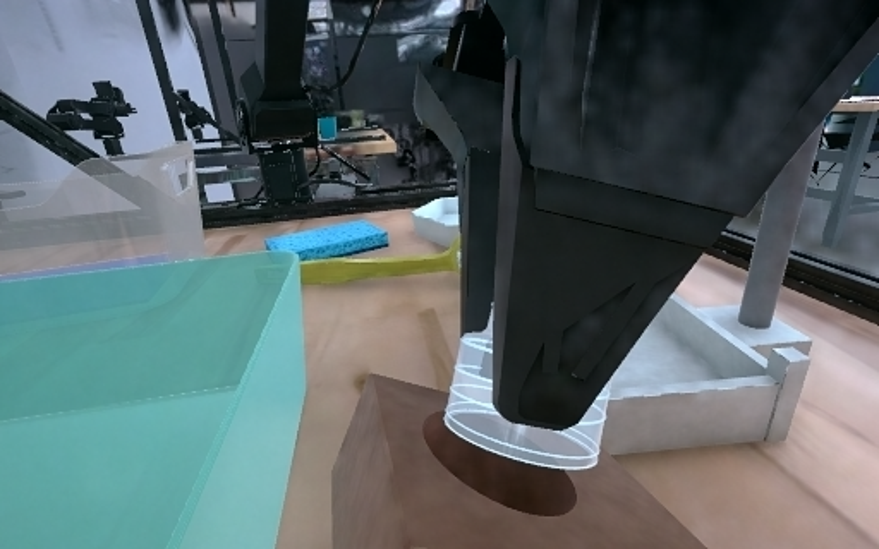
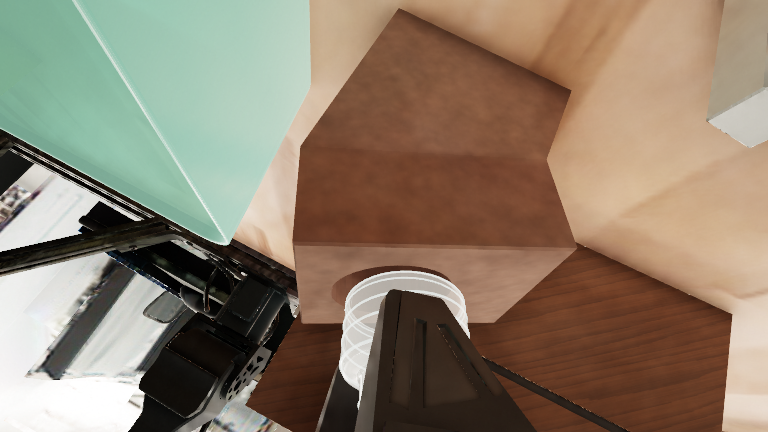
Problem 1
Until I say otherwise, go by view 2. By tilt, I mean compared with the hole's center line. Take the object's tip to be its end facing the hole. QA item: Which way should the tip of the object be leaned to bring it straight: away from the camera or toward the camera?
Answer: The tip should be leaned 13° toward the camera.

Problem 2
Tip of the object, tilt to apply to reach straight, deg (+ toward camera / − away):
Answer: 13°

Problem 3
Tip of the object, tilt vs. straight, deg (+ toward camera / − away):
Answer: -13°

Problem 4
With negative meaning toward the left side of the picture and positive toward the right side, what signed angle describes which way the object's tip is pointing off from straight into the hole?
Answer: +3°

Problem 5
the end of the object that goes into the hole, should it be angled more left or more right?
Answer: left

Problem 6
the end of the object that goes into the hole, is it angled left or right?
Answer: right

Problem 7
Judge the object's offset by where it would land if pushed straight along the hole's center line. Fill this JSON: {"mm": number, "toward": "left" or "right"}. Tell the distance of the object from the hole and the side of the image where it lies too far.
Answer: {"mm": 3.0, "toward": "right"}
